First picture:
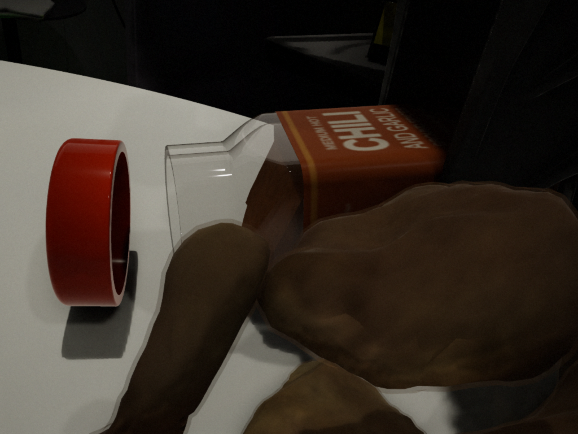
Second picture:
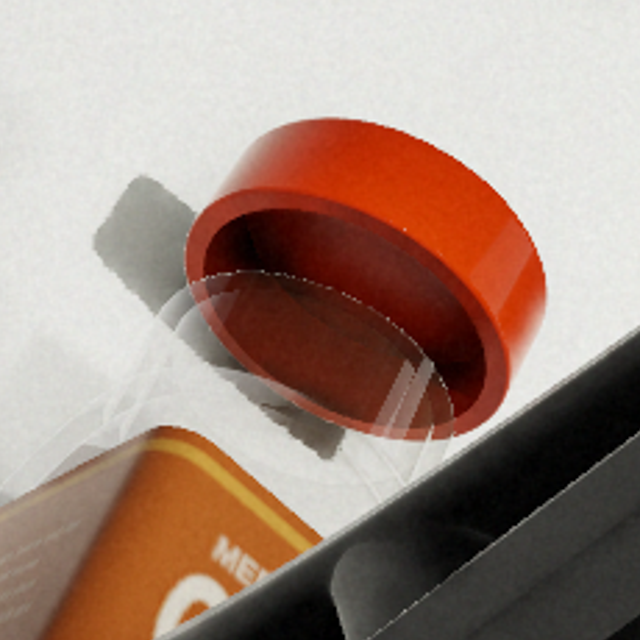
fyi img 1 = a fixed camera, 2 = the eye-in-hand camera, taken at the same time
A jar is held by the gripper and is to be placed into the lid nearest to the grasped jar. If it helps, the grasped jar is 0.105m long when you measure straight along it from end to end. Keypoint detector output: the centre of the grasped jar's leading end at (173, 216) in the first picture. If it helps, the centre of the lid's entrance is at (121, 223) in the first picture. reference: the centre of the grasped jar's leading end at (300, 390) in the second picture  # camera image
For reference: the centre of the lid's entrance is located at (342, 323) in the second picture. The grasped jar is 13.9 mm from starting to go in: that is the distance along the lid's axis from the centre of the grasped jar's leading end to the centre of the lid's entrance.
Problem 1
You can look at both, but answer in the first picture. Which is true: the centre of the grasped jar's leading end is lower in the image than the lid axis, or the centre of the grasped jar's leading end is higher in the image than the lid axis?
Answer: higher

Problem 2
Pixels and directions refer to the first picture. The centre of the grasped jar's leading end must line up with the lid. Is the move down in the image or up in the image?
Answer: down

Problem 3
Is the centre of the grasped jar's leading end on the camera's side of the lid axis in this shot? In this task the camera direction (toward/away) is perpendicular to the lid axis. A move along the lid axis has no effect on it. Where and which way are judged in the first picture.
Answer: yes

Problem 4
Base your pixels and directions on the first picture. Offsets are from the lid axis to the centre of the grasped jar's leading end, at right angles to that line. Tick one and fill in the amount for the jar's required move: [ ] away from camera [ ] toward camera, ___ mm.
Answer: Away from camera, 3.4 mm

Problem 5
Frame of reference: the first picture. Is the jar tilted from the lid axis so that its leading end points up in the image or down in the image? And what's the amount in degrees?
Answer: down, 7°

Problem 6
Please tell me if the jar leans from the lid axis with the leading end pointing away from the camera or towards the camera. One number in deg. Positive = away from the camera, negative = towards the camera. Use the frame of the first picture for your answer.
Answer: 3

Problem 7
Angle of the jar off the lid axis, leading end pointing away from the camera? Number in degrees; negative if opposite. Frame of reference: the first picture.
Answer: 3

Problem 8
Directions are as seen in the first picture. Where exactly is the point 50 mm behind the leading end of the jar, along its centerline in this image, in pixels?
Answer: (351, 199)

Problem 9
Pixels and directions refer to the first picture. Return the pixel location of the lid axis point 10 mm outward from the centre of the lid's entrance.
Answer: (159, 223)

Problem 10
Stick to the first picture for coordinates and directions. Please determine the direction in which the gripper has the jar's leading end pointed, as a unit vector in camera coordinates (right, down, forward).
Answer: [-0.98, 0.10, -0.16]

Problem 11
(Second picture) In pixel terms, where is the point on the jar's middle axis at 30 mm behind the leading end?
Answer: (206, 584)

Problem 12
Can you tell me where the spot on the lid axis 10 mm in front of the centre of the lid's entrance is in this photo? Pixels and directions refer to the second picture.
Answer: (306, 382)

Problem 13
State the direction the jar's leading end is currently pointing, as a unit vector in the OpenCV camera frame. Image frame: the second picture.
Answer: [0.38, -0.79, 0.49]

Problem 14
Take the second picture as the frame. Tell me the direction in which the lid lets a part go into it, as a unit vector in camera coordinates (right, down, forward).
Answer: [0.47, -0.79, 0.39]

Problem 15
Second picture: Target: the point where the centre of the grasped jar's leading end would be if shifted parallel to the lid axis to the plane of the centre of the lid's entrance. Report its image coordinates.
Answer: (350, 306)

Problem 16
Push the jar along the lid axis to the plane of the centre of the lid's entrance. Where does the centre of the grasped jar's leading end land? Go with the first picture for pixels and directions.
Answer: (119, 214)
